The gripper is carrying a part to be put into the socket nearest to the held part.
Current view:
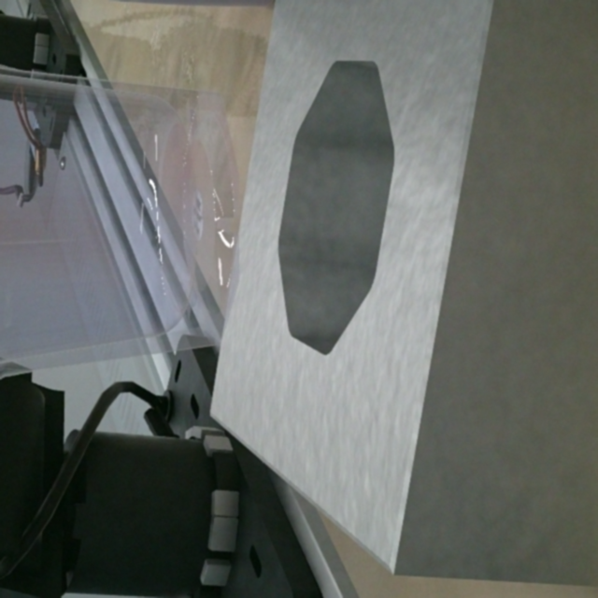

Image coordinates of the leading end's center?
[210, 215]
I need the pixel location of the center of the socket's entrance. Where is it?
[330, 204]
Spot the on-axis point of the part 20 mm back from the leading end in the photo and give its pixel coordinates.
[128, 216]
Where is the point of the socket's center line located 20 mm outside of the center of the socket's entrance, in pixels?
[255, 193]
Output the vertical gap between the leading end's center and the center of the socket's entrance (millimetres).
31.1
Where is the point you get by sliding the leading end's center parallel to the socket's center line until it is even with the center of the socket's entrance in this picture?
[328, 231]
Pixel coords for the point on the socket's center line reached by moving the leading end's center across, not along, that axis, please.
[212, 187]
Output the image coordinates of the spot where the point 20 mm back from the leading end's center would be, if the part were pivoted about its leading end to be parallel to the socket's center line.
[130, 203]
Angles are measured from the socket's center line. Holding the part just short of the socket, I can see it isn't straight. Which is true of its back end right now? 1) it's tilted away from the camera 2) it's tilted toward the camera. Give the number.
1
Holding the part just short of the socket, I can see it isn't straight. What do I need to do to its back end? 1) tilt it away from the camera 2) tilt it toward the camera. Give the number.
2
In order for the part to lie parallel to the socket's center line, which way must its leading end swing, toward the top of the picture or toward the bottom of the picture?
down
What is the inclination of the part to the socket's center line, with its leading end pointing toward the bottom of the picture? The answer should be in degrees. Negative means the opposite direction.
-9
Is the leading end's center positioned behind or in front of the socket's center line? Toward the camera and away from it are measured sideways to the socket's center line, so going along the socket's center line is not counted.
in front
